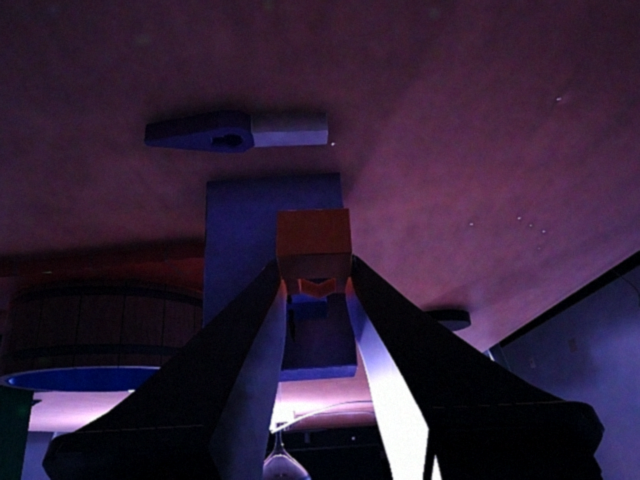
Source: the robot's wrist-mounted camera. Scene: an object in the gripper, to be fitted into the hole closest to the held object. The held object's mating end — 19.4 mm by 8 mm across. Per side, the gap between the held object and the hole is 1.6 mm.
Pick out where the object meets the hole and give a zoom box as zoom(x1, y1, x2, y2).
zoom(210, 200, 400, 390)
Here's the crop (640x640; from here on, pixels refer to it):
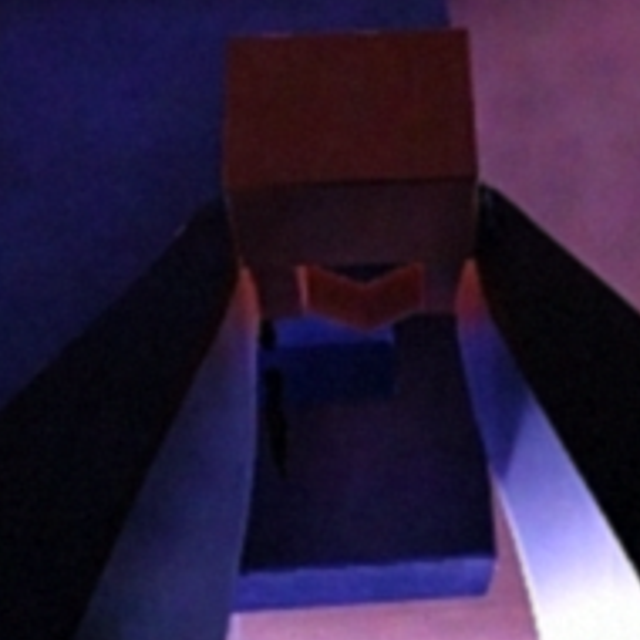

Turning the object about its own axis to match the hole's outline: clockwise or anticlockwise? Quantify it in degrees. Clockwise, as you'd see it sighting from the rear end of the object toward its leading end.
2 deg anticlockwise

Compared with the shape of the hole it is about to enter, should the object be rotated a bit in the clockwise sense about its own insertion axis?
No

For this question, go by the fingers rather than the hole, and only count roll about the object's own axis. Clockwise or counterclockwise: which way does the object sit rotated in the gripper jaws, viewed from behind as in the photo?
Clockwise

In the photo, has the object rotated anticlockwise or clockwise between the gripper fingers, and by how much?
It has rotated 2° clockwise between the fingers.

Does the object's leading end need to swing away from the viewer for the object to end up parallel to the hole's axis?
Yes
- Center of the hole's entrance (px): (284,351)
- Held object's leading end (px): (366,317)
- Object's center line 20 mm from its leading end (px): (358,223)
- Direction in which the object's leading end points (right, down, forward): [0.03, 0.51, 0.86]
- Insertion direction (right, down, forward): [0.03, 0.38, 0.93]
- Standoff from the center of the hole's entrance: 10 mm
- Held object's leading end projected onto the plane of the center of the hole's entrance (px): (369,344)
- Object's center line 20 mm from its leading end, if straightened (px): (359,255)
